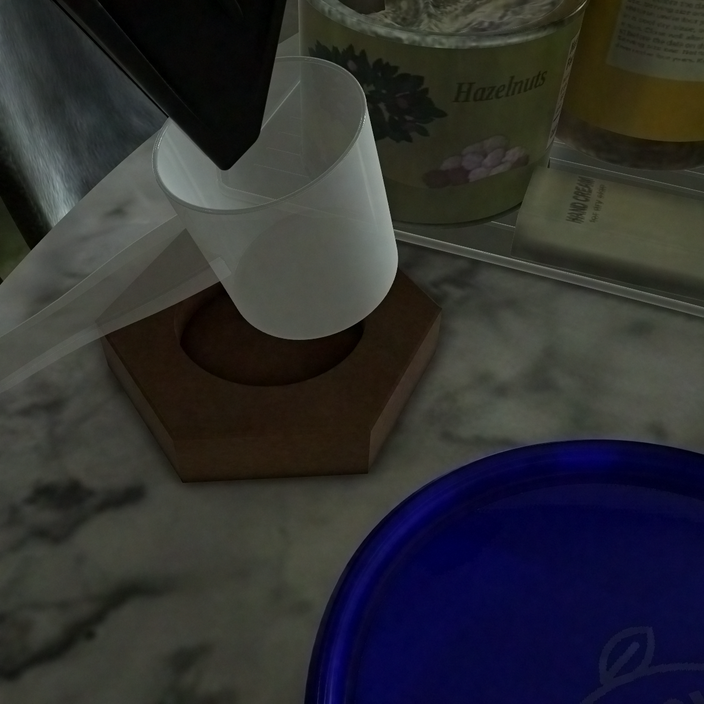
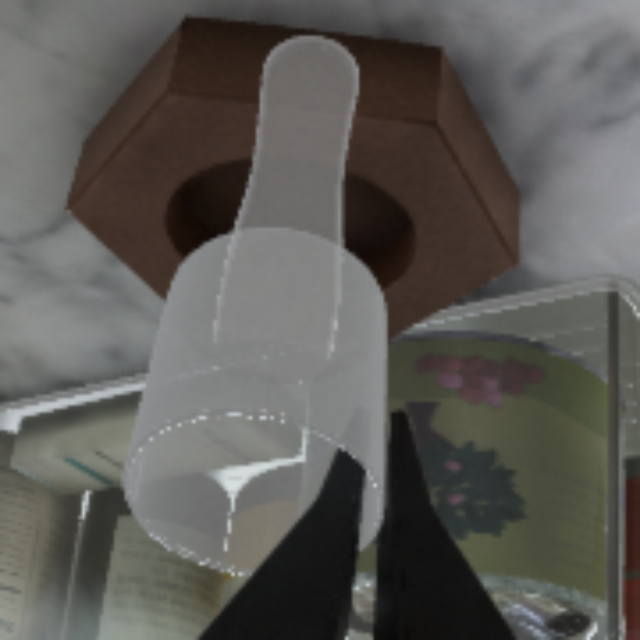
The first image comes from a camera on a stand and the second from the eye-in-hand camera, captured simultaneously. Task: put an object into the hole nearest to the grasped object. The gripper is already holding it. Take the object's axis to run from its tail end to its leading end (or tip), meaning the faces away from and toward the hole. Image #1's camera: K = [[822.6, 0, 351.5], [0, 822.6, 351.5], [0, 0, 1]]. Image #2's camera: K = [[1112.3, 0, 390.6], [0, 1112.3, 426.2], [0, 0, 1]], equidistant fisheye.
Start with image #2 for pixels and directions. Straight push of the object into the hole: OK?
Not yet. Tilt the object's tail end 16 deg farther from the camera, pivoting on its leading end. Move the object 13 mm closer to the camera. Then slide it straight in.
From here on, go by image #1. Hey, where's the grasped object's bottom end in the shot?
(314, 272)
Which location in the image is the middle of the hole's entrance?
(270, 312)
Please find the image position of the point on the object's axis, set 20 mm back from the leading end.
(294, 219)
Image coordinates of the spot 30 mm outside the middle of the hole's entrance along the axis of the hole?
(264, 221)
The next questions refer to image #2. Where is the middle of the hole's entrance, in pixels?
(290, 236)
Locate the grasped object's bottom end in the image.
(277, 307)
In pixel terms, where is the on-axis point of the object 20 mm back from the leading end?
(266, 381)
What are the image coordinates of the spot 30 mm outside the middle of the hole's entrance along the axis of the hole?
(270, 374)
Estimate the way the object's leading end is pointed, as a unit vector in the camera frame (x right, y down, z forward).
[0.03, -0.76, 0.64]
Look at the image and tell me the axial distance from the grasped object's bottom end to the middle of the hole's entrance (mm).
8
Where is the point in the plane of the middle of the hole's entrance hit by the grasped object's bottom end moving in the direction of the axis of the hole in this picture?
(282, 271)
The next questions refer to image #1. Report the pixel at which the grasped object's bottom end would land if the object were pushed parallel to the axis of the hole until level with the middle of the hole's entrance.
(315, 296)
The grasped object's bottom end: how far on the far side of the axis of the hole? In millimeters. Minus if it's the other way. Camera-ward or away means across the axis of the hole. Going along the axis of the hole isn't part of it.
+6
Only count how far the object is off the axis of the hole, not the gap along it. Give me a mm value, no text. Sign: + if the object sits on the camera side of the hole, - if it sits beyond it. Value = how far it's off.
-6
